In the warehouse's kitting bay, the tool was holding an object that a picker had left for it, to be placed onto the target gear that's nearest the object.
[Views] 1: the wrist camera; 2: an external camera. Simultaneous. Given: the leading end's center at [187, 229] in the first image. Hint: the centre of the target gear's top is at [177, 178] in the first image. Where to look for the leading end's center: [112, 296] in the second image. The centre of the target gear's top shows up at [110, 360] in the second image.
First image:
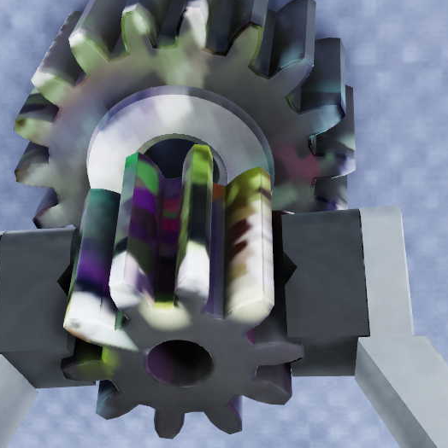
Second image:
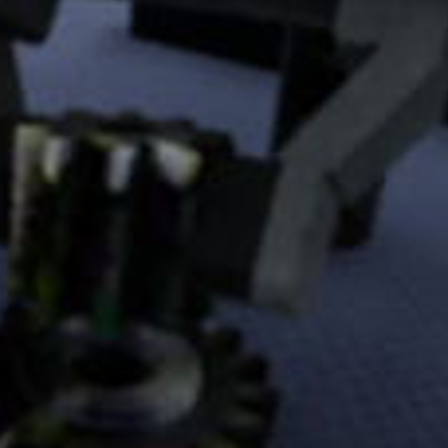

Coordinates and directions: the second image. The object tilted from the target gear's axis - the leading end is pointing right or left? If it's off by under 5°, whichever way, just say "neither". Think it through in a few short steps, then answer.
Leading end at [112, 296]
20 mm back along its center line: [124, 163]
If it were straight, that would be at [122, 170]
The difference has a component of 1.0 px right
At about 7.5 px/mm, that's 1.0 / 7.5 = 0.1 mm
Its tail end leans asin(0.1 / 20) = 0° that way
So: neither

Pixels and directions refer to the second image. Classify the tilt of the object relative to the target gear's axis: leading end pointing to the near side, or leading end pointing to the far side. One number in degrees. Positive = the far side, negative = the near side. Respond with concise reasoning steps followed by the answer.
If it were straight, the object would be seen about 59° from end-on
It's seen about 69° from end-on
Its tail end leans 69 - 59 = 10° to the far side, so its leading end points to the near side
So: -10

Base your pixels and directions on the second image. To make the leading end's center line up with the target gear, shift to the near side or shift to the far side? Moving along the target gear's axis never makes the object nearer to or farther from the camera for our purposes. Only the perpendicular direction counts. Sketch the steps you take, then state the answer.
The second image: leading end at [112, 296], target gear at [110, 360]
The first image: leading end at [187, 229], target gear at [177, 178]
Let g be the gap along the axis, d the offset away from the second image's camera, and s the offset to the right in the second image
s ≈ -0.5 mm
In the second image it looks 9.4 mm out along the axis: 0.82 g + 0.57 d = 9.4
In the first image it looks 3.0 mm across the axis (right is positive): 0.67 d - 0.74 s = 3.0
Solving: g = 8.7 mm, d = 3.9 mm
So: near side
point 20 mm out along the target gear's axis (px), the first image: [158, 254]
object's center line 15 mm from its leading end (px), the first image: [182, 305]
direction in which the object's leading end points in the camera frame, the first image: [0.08, -0.66, 0.75]
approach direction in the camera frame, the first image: [0.16, -0.54, 0.83]
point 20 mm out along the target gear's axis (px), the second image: [120, 240]
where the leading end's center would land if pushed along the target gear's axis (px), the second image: [108, 345]
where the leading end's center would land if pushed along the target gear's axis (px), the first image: [194, 198]

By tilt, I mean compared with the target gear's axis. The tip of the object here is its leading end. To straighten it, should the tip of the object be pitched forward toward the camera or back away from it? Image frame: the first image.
The tip should be pitched back away from the camera.

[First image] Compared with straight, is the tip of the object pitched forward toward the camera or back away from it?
The tip is pitched forward toward the camera.

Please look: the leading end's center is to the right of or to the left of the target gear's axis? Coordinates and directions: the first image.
right

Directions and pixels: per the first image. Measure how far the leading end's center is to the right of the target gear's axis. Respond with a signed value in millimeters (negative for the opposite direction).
3.0
